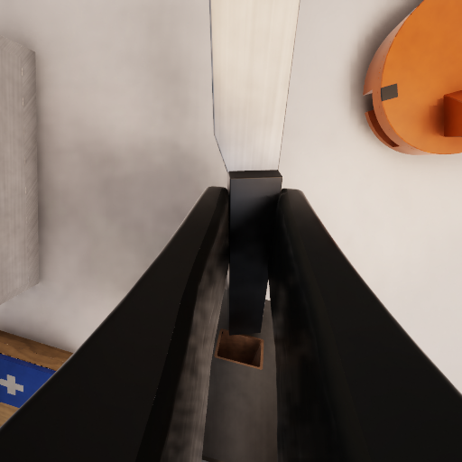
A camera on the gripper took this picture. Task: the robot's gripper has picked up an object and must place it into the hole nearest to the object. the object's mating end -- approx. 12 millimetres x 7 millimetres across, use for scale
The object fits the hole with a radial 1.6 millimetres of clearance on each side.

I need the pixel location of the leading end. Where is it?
(243,326)
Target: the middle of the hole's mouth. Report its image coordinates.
(240,347)
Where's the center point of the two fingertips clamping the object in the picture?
(252,211)
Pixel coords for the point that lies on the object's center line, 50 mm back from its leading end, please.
(251,215)
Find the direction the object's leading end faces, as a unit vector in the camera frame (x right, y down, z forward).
[-0.01, 0.81, 0.58]
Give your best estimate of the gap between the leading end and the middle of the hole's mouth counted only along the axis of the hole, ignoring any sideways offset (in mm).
2 mm
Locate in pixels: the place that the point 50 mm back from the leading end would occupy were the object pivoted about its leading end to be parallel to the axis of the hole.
(282,213)
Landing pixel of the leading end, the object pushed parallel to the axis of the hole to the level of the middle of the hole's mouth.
(242,328)
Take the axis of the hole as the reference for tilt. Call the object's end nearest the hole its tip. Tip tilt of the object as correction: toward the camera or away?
As correction, the tip should be tilted 5.9° toward the camera.
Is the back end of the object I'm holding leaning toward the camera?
Yes.
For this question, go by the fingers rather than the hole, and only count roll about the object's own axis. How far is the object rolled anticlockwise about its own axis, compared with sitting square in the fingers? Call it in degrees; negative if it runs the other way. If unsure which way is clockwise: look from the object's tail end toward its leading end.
10.0
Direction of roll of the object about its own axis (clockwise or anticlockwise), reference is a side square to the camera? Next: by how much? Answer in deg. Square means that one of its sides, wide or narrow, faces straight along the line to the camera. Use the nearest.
Anticlockwise, 11.3°
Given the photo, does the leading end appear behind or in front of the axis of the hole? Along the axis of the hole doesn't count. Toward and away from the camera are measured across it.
Behind
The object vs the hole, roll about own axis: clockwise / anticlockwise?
Anticlockwise
